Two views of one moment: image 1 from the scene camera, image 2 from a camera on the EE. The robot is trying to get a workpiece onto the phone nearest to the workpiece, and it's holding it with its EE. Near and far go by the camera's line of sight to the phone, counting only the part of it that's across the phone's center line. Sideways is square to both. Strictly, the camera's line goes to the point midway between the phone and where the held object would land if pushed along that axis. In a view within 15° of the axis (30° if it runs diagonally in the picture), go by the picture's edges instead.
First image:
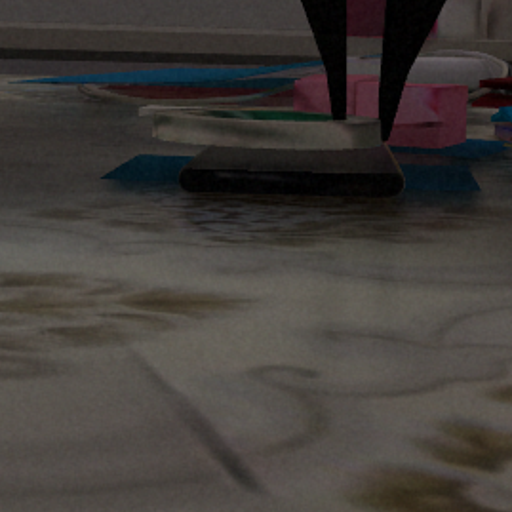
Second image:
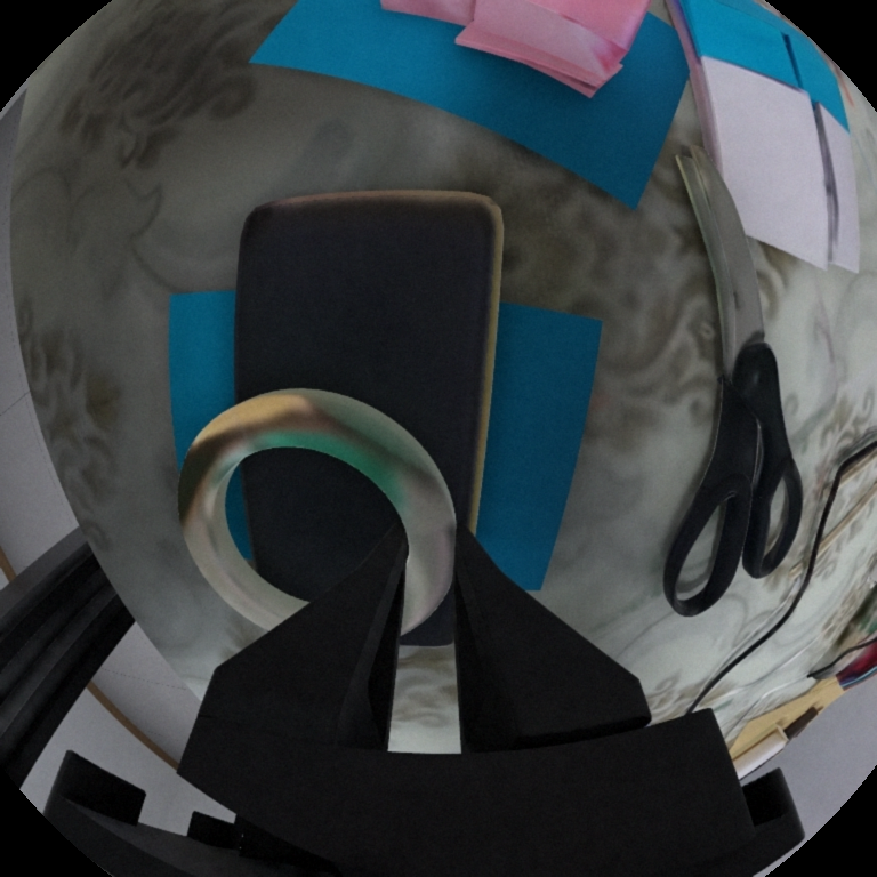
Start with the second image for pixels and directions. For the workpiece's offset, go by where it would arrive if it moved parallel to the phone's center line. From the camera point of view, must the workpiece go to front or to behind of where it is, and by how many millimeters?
To front, 24.6 mm
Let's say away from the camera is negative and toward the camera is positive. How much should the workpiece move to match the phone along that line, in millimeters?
+24.6 mm
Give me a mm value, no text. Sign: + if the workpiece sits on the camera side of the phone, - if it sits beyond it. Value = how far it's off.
-24.6
